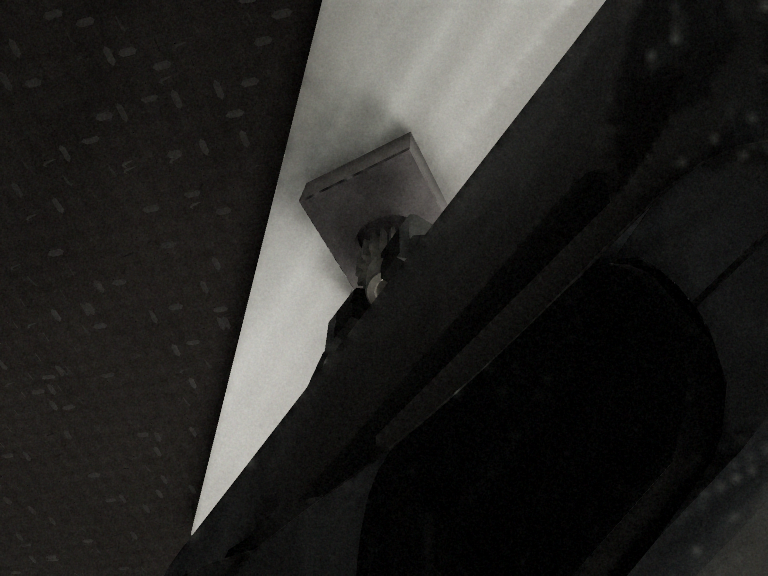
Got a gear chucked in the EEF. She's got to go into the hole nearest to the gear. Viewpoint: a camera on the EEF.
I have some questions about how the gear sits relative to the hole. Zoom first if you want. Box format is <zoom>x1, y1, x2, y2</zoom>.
<zoom>330, 180, 480, 330</zoom>
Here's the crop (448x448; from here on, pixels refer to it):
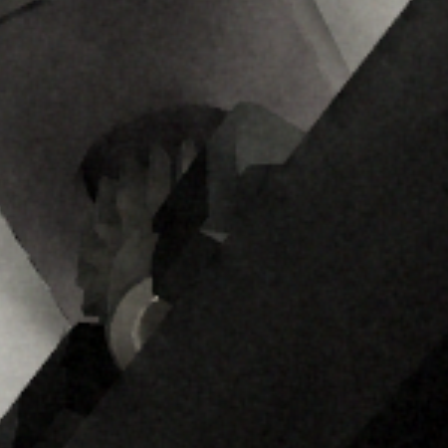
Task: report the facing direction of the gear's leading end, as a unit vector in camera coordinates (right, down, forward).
[0.02, -0.51, 0.86]
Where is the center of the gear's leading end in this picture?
(188, 235)
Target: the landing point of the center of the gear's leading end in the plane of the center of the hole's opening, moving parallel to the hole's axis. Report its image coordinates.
(188, 230)
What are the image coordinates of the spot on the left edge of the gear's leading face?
(81, 227)
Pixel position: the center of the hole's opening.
(185, 208)
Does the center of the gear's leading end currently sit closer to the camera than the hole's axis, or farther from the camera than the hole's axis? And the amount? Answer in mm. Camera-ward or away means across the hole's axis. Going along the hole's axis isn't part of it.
Farther, 3 mm
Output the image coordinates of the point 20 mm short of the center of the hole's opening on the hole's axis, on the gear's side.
(176, 301)
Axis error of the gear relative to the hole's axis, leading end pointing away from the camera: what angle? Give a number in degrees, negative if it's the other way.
-1
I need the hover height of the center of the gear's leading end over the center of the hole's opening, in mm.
1 mm
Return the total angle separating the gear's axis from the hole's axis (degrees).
2°
